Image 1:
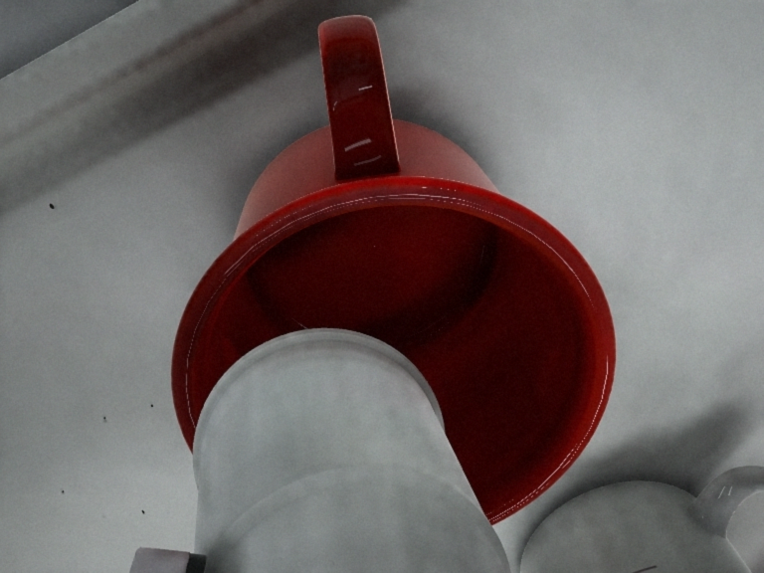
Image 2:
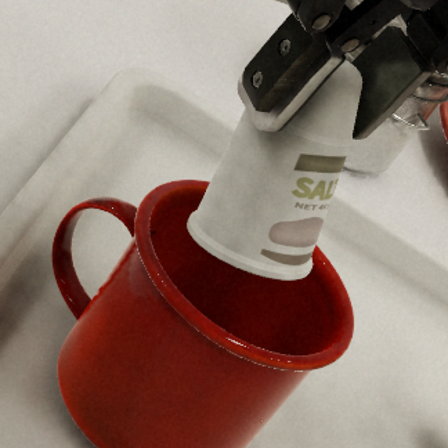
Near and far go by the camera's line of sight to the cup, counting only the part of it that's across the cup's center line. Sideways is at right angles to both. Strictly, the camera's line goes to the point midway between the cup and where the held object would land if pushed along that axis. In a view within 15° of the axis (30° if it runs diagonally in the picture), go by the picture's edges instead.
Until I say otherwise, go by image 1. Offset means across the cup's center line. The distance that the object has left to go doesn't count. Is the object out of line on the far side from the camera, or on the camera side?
On the camera side, 1.1 mm.
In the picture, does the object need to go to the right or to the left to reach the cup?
It needs to go to the right.
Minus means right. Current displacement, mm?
15.9 mm
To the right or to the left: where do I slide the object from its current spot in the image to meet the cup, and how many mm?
To the right, 15.9 mm
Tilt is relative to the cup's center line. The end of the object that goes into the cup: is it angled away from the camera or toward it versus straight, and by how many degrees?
Away from the camera, 15°
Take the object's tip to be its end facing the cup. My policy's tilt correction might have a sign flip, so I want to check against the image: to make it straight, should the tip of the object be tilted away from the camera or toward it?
The tip should be tilted toward the camera.
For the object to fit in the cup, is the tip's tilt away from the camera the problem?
Yes
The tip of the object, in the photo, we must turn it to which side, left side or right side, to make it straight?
right
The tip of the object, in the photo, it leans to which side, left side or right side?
left
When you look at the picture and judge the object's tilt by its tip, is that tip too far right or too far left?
The tip is too far left.
